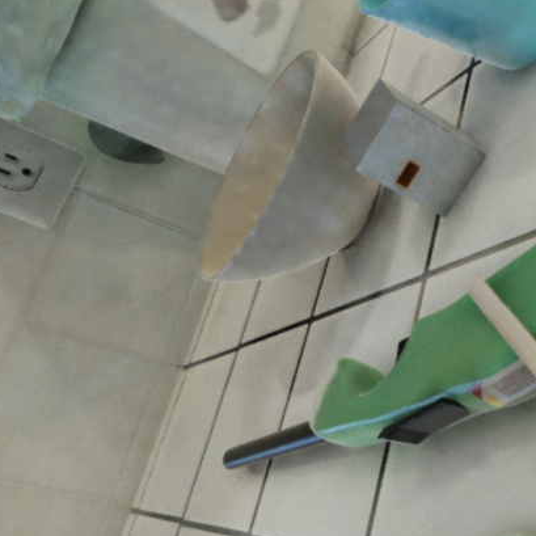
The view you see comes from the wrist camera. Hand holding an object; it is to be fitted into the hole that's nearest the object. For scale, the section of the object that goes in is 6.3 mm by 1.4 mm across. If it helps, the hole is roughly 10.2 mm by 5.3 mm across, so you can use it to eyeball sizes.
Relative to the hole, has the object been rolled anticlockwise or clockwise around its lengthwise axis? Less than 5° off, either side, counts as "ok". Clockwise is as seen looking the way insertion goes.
ok
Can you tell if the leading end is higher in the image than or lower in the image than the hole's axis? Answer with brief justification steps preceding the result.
Leading end at (472, 283), hole at (408, 174)
Gap along the axis ≈ 87.0 mm
Pushed straight in, it lands at (404, 177)
Its miss has a component of 2.3 px toward the bottom of the picture
Scale that way ≈ 2.34 px/mm
Offset = 2.3 / 2.34 = 1.0 mm
So: lower
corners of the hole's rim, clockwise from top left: (409, 161), (420, 167), (406, 188), (395, 182)
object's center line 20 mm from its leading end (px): (502, 318)
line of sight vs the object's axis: 39°
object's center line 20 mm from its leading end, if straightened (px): (496, 318)
